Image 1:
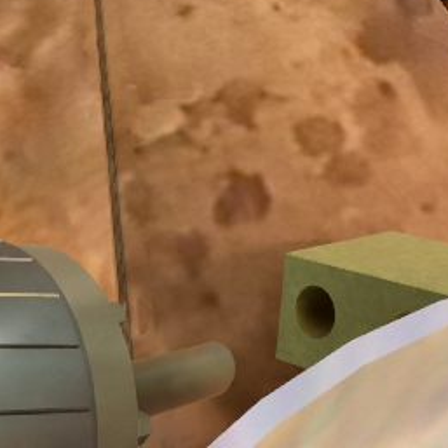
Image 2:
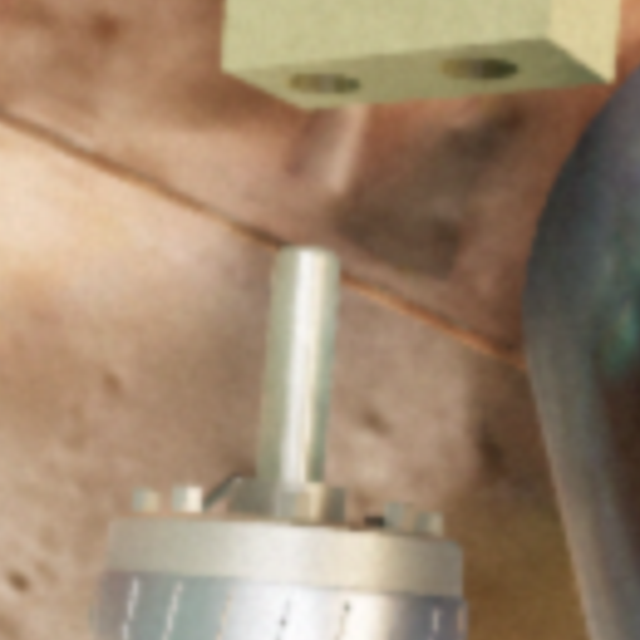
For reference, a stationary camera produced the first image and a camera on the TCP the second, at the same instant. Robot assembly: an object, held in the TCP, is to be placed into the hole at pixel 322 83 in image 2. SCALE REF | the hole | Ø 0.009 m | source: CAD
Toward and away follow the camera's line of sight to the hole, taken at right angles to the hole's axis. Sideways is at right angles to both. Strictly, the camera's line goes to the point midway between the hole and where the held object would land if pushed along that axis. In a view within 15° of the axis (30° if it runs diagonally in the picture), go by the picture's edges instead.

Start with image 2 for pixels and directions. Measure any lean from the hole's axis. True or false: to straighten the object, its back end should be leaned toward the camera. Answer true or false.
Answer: false

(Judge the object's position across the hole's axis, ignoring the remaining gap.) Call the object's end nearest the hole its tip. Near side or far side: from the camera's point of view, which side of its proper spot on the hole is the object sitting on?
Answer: Far side

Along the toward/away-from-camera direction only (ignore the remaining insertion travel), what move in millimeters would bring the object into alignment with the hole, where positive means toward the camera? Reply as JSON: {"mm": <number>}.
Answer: {"mm": 6.9}
